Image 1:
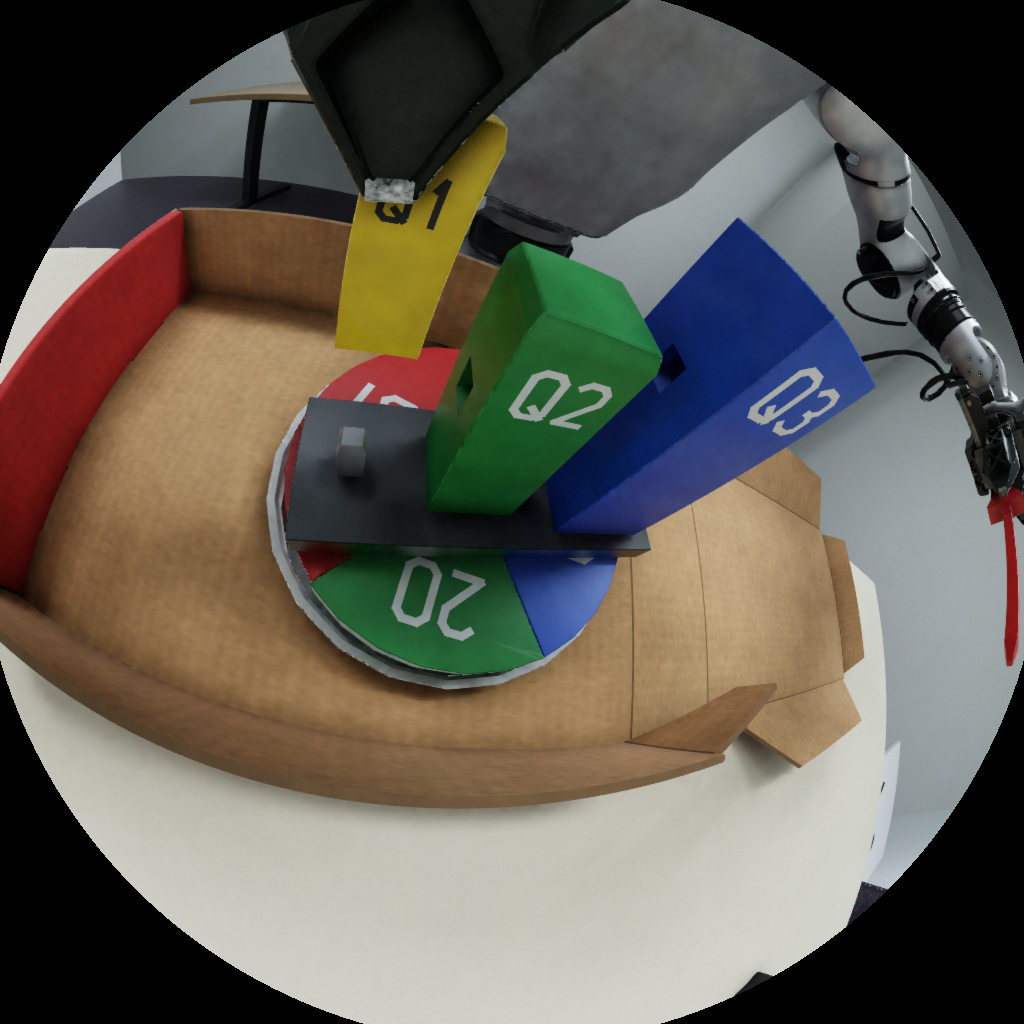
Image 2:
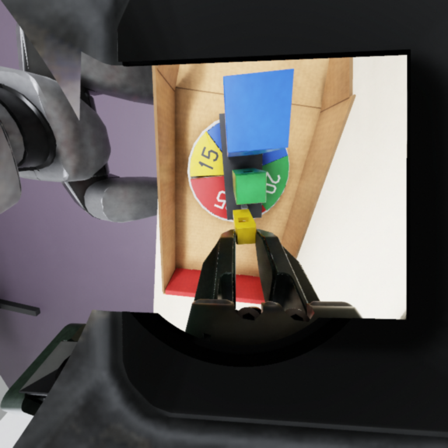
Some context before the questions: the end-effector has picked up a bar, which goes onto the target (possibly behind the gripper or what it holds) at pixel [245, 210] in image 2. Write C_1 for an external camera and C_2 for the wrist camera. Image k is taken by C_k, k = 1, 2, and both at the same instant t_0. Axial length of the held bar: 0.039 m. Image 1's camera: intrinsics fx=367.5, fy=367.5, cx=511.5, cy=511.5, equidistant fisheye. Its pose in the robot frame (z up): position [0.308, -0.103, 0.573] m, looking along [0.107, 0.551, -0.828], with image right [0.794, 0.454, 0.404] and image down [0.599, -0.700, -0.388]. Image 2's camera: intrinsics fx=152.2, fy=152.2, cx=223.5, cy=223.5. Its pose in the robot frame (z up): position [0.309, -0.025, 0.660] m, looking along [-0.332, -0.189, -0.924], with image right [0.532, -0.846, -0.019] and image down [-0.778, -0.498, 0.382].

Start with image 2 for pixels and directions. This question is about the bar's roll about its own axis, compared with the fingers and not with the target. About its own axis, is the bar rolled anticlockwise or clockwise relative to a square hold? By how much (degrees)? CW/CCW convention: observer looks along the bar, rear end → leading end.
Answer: 2.2° anticlockwise
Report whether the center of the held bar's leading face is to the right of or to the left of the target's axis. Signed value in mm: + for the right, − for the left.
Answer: -6
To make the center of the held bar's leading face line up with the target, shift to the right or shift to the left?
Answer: Right
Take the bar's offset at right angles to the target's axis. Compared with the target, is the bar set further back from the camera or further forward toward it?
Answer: Further forward
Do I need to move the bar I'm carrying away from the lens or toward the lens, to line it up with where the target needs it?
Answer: I need to move it away from the lens.
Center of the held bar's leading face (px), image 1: (381, 327)
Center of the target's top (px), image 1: (353, 436)
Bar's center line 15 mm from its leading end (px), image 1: (399, 254)
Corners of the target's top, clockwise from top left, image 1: (341, 424), (367, 426), (364, 448), (338, 446)
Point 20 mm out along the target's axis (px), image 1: (360, 371)
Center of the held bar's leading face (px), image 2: (241, 216)
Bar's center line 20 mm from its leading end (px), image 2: (243, 225)
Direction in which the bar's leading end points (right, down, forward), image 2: [0.01, -0.37, 0.93]
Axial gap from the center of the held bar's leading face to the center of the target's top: 25 mm
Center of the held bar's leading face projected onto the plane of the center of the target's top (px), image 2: (239, 208)
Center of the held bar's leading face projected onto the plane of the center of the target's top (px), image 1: (366, 413)
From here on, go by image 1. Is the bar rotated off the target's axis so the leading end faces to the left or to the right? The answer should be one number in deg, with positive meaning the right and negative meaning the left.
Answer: -0.5
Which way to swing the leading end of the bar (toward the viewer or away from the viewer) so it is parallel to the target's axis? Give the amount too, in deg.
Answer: 0.5° toward
